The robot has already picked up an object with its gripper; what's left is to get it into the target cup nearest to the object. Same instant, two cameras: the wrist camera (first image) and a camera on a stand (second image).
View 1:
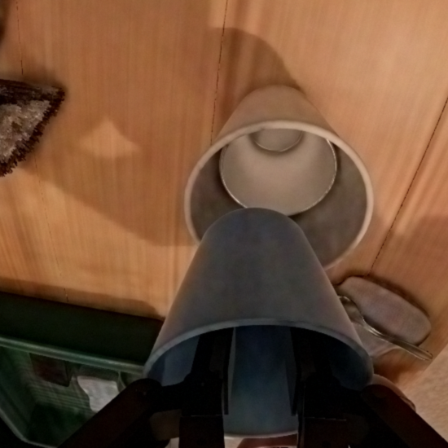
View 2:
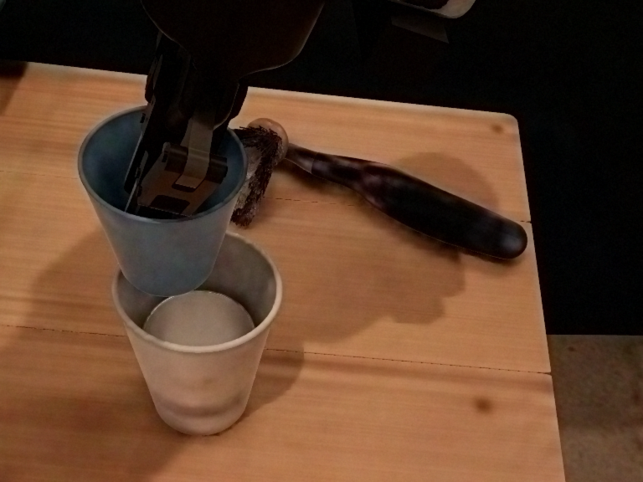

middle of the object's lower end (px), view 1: [253, 248]
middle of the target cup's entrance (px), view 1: [278, 213]
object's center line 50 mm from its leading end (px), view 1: [256, 328]
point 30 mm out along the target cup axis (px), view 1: [279, 255]
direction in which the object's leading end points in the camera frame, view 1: [-0.02, -0.73, 0.68]
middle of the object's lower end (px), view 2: [167, 261]
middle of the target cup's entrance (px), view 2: [197, 284]
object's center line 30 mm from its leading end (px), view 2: [166, 226]
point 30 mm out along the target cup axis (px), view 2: [197, 247]
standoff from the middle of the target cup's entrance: 6.5 mm
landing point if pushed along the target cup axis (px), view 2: [167, 269]
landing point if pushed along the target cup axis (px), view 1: [254, 240]
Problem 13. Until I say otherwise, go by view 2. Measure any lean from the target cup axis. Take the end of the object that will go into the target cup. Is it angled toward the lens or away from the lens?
Away from the lens
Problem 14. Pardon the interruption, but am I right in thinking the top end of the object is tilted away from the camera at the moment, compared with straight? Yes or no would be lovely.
No
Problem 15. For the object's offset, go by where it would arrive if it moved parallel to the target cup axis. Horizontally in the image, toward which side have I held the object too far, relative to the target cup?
The left.
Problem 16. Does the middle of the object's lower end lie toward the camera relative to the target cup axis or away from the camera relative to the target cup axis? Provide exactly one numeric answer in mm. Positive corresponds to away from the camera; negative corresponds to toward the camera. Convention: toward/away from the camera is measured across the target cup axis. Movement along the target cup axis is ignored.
12.0
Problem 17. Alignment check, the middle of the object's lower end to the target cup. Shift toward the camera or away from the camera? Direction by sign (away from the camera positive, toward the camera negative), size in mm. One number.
-12.0
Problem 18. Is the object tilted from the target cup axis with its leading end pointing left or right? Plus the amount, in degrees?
left, 0.4 deg
